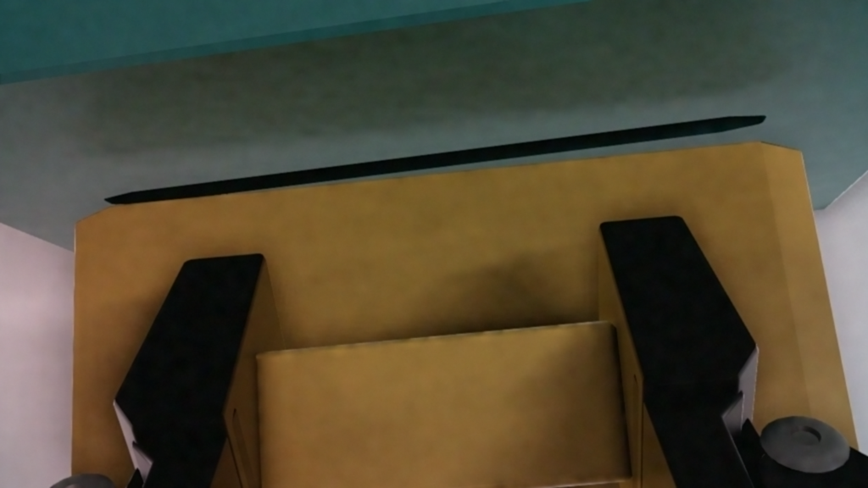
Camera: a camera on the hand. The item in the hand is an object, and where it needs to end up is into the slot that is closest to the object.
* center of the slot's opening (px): [422, 162]
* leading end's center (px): [431, 179]
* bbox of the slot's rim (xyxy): [96, 111, 770, 207]
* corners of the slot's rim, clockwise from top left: [96, 196], [770, 111], [759, 127], [117, 207]
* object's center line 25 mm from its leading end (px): [453, 438]
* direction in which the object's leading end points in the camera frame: [-0.08, -0.97, 0.25]
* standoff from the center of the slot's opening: 4.4 mm
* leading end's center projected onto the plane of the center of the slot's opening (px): [427, 136]
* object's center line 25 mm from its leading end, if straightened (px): [454, 438]

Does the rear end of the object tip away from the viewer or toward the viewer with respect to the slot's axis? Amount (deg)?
toward, 1°

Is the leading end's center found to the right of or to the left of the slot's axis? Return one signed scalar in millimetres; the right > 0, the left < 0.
0.7

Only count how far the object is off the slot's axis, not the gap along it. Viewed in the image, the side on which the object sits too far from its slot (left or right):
Right

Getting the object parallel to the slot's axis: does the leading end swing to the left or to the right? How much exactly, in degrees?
0°

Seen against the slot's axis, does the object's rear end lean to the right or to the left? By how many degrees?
0°

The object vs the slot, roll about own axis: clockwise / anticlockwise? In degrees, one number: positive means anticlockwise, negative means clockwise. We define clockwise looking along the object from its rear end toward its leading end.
-4

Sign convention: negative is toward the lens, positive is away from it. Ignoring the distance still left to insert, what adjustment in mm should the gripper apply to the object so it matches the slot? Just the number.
7.7

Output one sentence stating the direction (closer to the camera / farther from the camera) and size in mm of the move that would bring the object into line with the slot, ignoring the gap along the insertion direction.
Move it 7.7 mm farther from the camera.
